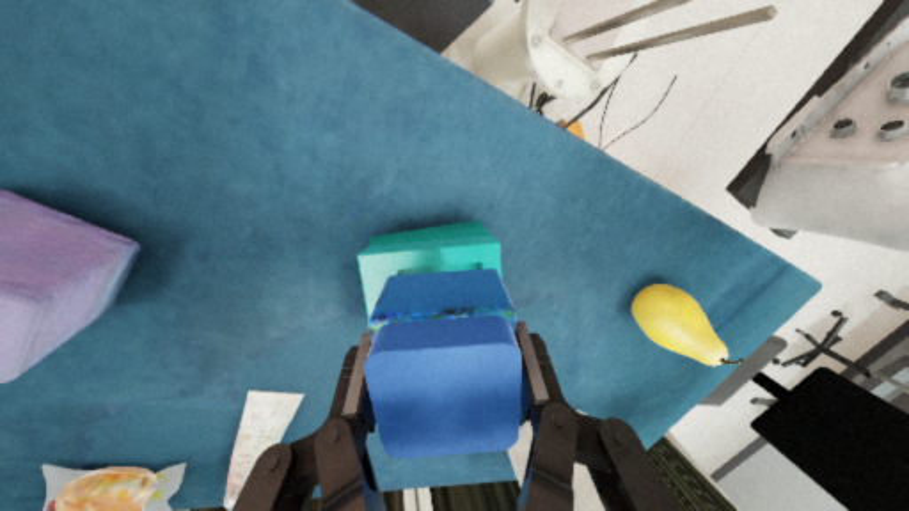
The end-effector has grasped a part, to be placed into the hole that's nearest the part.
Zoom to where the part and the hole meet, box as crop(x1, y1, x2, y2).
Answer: crop(340, 140, 610, 410)
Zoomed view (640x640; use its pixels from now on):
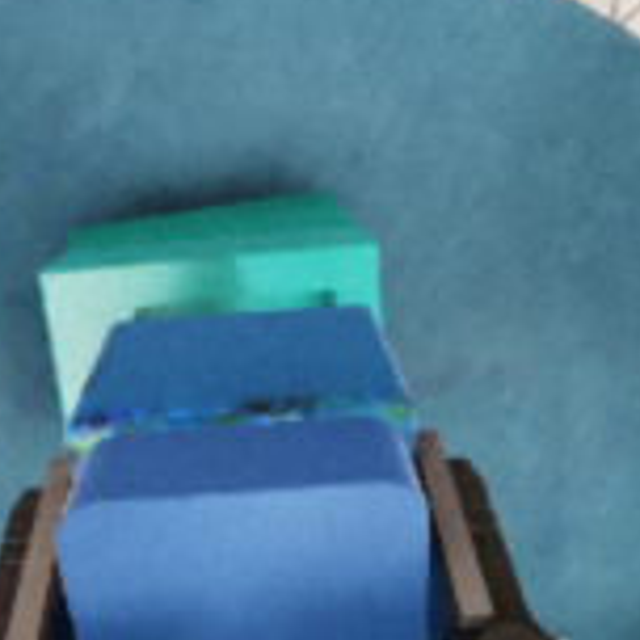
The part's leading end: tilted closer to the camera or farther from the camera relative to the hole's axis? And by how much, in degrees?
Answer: 8.4 deg closer
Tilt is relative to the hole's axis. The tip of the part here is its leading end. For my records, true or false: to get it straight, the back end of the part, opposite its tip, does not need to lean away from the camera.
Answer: True
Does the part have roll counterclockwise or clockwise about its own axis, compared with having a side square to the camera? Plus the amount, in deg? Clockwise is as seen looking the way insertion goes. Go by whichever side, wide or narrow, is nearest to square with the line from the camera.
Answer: 3.6 deg counterclockwise
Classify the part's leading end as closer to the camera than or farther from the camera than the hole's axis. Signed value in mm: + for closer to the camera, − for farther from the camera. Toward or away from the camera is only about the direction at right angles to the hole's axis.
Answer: 9.3
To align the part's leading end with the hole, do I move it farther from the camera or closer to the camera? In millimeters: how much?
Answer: 9.3 mm farther
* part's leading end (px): (250, 424)
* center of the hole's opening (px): (244, 394)
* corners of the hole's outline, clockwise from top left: (131, 307), (338, 288), (349, 474), (156, 493)
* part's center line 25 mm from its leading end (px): (250, 489)
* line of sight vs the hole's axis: 23.9 deg
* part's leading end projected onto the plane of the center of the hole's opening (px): (247, 367)
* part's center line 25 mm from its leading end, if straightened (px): (251, 475)
